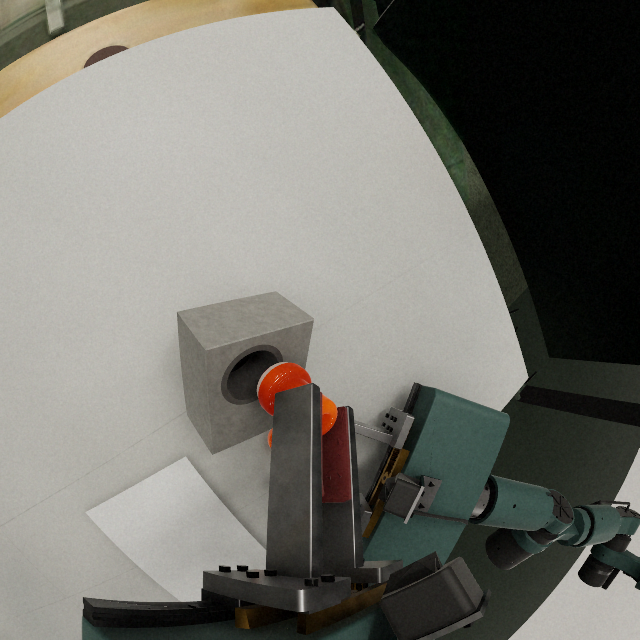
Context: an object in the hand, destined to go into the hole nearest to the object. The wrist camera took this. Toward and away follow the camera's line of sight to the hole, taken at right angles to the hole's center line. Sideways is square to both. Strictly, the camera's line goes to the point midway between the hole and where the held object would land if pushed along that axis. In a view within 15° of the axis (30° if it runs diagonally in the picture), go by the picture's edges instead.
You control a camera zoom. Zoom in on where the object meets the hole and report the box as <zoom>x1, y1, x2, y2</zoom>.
<zoom>210, 290, 380, 460</zoom>
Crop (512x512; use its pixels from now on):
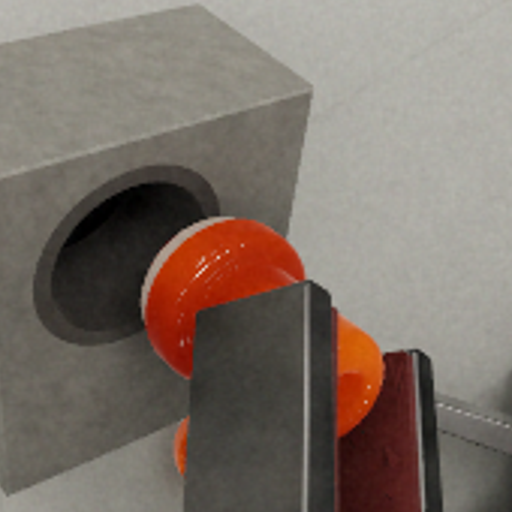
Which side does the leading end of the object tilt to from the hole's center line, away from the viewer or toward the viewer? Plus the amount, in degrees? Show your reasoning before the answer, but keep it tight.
If it were straight, the object would be seen about 54° from end-on
It's seen about 44° from end-on
Its back end leans 54 - 44 = 10° toward the viewer, so its leading end points away from the viewer
Final answer: 10° away
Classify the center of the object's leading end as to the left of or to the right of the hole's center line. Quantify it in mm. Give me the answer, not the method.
5.6 mm right
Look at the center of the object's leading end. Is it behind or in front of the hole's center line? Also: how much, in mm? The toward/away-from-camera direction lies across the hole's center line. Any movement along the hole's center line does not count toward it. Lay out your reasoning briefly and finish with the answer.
Leading end at (200, 279), hole at (130, 259)
Gap along the axis ≈ 3.6 mm
Pushed straight in, it lands at (187, 265)
Its miss has a component of 43.7 px away from the viewer
Scale that way ≈ 4.06 px/mm
Offset = 43.7 / 4.06 = 10.8 mm
Final answer: 10.8 mm behind
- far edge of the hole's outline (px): (169, 297)
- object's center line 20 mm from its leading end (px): (274, 342)
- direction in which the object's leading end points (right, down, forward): [-0.62, -0.31, 0.72]
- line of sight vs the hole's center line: 50°
